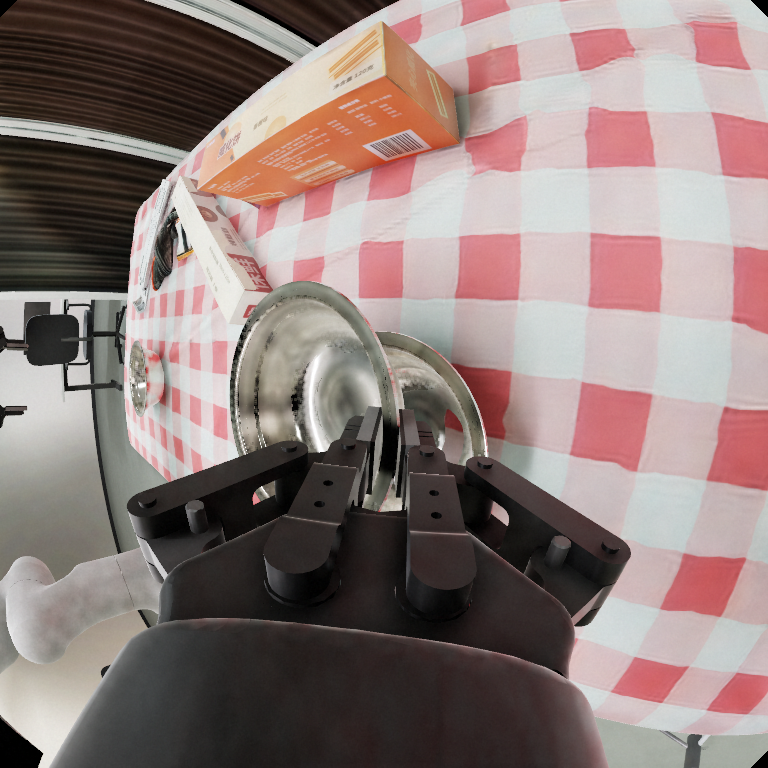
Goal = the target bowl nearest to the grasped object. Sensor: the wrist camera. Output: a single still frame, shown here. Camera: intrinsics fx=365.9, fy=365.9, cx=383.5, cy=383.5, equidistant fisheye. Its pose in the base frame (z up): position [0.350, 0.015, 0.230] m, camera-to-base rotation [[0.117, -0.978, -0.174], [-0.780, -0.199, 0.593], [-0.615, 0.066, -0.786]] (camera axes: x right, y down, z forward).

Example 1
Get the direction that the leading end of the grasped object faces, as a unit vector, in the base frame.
[-0.01, -0.02, -1.00]
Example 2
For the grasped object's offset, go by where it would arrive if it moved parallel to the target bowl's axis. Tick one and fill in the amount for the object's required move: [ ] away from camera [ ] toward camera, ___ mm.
Toward camera, 9.9 mm
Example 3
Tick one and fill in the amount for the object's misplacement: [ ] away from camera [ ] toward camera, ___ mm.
Away from camera, 9.9 mm
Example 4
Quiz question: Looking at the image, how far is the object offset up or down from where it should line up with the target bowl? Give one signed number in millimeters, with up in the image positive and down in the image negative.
+26.7 mm
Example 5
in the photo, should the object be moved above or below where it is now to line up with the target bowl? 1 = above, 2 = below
2
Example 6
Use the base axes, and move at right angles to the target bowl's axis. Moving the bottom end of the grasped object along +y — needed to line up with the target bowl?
no
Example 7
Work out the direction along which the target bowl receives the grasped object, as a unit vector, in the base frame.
[0.00, 0.00, -1.00]
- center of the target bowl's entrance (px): (378, 448)
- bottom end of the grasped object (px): (350, 407)
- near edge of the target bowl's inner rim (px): (472, 429)
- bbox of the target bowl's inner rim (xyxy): [309, 342, 474, 544]
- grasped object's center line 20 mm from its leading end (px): (325, 411)
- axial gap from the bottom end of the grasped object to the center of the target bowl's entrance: 4.1 mm
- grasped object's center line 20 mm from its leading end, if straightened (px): (325, 411)
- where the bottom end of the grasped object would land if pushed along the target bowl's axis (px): (355, 406)
